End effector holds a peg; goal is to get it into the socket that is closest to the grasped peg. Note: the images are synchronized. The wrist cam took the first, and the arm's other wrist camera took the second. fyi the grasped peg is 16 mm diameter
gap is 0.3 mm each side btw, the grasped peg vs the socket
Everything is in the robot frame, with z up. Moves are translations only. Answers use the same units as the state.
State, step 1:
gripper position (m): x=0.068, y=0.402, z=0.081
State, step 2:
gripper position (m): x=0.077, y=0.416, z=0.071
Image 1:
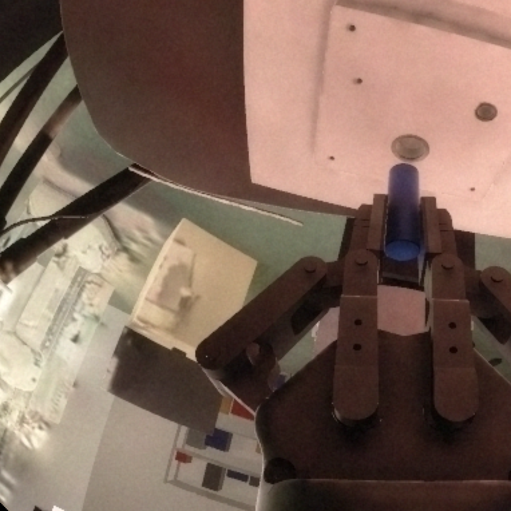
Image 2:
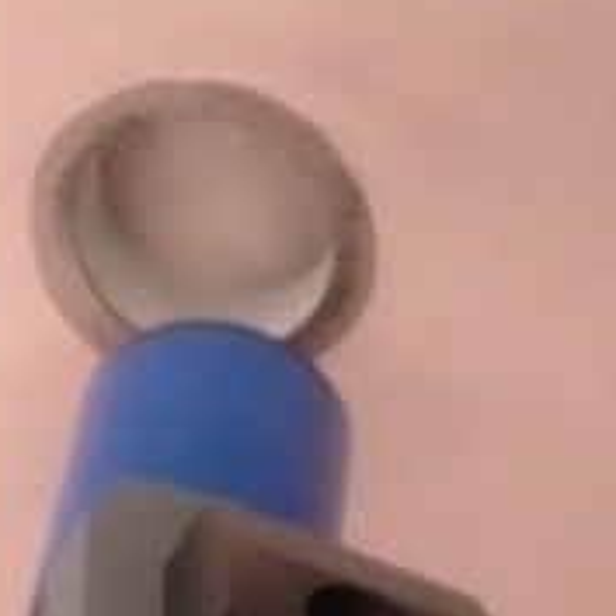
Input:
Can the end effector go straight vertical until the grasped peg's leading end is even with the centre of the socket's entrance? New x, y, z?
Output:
x=0.077, y=0.416, z=0.047

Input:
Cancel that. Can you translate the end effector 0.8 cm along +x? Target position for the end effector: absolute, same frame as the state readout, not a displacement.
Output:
x=0.085, y=0.416, z=0.071
